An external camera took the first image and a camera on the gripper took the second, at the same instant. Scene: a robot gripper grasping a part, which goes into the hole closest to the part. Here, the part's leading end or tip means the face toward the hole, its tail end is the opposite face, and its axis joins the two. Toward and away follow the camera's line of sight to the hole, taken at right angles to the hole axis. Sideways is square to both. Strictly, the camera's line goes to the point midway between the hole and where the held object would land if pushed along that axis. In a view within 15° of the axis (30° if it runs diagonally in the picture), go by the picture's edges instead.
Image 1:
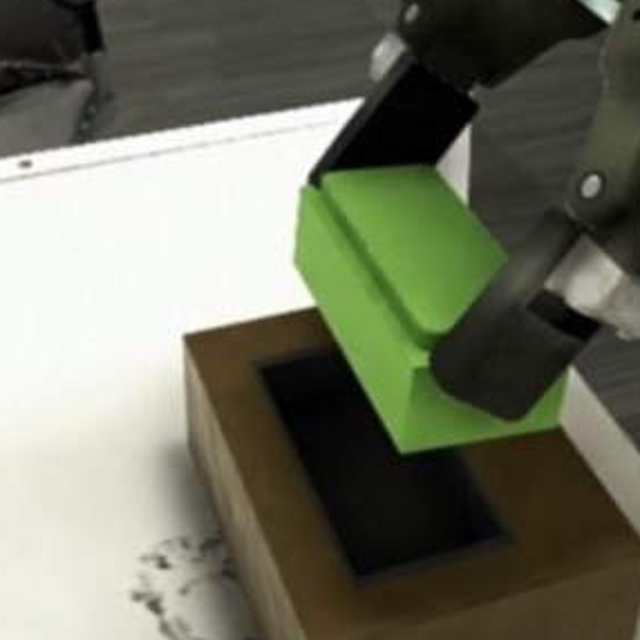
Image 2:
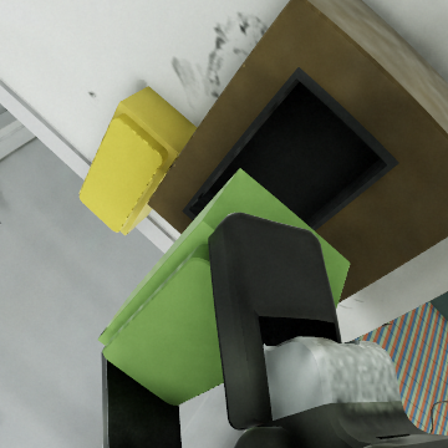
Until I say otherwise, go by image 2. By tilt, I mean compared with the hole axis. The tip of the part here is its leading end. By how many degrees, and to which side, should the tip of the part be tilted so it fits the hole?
6° to the right

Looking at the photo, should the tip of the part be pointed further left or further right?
It should be pointed further right.

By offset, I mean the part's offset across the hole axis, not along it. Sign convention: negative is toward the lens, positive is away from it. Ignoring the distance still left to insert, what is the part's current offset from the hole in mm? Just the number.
7

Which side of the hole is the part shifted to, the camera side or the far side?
The far side, 7 mm.

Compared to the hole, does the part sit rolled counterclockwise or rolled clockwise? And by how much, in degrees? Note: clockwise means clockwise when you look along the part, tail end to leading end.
clockwise, 1°

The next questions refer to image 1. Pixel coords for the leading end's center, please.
(414, 338)

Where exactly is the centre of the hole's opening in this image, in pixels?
(372, 445)

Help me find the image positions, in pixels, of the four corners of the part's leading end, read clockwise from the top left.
(292, 262), (425, 247), (557, 427), (400, 454)

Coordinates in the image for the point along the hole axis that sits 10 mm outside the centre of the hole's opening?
(374, 411)

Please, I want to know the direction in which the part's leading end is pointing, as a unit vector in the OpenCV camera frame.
[-0.10, 0.89, 0.45]

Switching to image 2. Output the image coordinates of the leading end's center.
(221, 281)

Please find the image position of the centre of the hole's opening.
(274, 189)

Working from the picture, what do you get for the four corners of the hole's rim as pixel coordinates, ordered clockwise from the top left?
(296, 78), (387, 165), (257, 271), (188, 209)

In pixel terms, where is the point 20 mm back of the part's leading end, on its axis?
(188, 337)

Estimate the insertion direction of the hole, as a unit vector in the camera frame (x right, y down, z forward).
[0.48, -0.62, 0.61]

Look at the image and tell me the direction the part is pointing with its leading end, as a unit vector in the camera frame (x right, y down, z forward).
[0.39, -0.67, 0.64]

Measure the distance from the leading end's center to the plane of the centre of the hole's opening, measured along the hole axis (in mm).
35 mm

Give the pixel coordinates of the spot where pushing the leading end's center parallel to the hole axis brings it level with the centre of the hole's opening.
(274, 212)

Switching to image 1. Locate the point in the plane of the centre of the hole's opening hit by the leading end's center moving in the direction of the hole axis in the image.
(406, 461)
